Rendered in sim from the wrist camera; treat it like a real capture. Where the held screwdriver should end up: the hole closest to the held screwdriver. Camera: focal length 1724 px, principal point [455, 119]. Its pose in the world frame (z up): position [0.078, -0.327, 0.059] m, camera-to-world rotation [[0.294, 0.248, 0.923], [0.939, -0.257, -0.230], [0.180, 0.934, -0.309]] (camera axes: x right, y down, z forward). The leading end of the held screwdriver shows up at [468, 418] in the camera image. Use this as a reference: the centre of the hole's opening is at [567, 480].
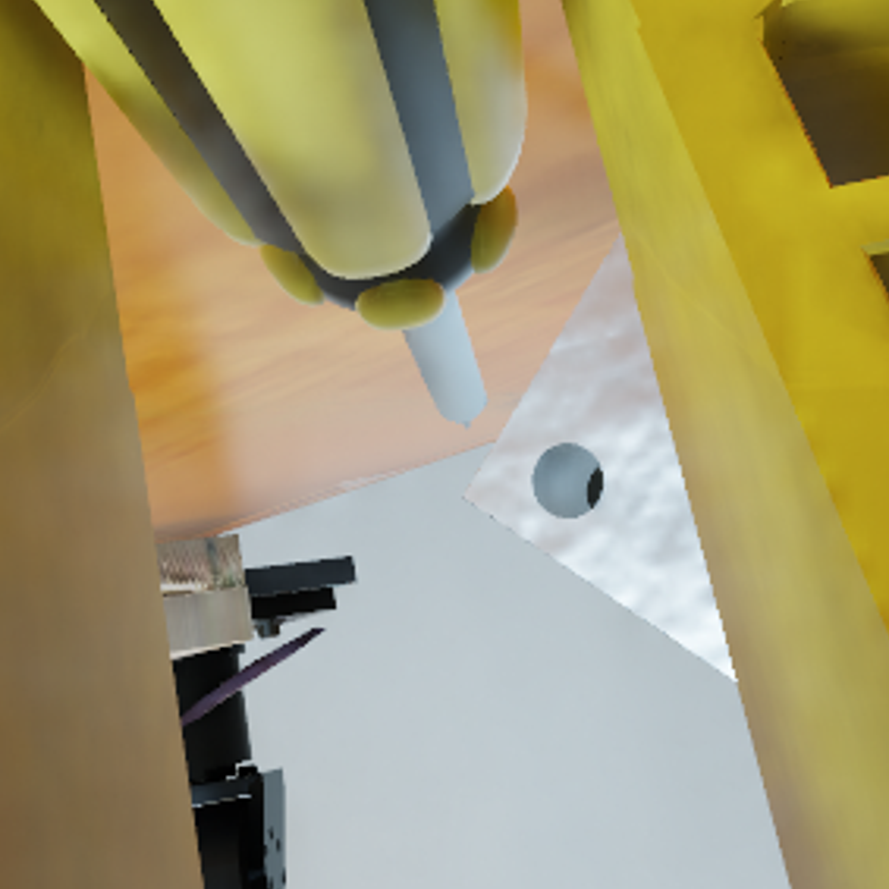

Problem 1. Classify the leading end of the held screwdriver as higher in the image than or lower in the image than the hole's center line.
higher
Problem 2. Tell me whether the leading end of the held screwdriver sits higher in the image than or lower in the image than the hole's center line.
higher
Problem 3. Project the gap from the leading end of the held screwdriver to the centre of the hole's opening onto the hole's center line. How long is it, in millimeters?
Unclear when looking along the axis: probably 21 to 45 mm. A side view would settle it.
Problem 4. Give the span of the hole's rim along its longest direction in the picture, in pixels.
76 px
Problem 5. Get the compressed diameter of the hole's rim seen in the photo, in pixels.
72 px
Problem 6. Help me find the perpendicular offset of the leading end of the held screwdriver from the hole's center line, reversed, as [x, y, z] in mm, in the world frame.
[0.0, 3.4, 6.2]
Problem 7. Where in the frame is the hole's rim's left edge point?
[531, 481]
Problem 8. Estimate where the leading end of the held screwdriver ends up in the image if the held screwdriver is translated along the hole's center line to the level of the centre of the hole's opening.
[533, 438]
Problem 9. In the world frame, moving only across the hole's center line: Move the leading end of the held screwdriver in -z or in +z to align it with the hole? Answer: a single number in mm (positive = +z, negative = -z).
6.2
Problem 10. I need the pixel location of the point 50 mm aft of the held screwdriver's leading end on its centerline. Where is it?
[428, 315]
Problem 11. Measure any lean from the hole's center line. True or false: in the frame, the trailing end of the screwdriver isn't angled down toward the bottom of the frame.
True
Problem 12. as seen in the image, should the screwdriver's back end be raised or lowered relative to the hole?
it should be lowered.
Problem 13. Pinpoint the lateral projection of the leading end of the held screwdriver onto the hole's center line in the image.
[506, 466]
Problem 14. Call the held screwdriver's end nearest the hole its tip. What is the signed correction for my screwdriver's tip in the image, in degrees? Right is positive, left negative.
13°
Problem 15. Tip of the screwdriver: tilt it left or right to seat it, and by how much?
Right by 13°
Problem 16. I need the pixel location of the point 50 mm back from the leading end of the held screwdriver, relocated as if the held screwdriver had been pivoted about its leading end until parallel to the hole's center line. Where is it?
[305, 369]
